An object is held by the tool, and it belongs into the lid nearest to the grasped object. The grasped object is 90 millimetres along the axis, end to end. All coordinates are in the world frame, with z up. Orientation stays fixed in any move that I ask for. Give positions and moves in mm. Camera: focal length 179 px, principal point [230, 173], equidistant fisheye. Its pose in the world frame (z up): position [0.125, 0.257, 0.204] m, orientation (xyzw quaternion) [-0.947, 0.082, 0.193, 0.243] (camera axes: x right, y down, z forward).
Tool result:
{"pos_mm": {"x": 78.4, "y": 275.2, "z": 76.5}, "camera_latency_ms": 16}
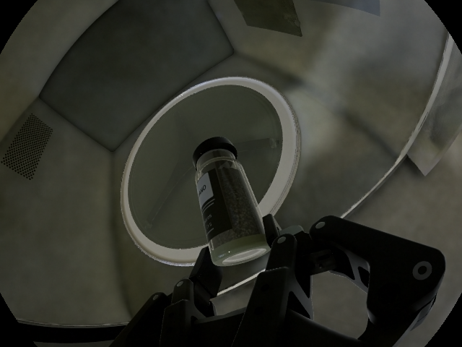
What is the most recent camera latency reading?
16 ms
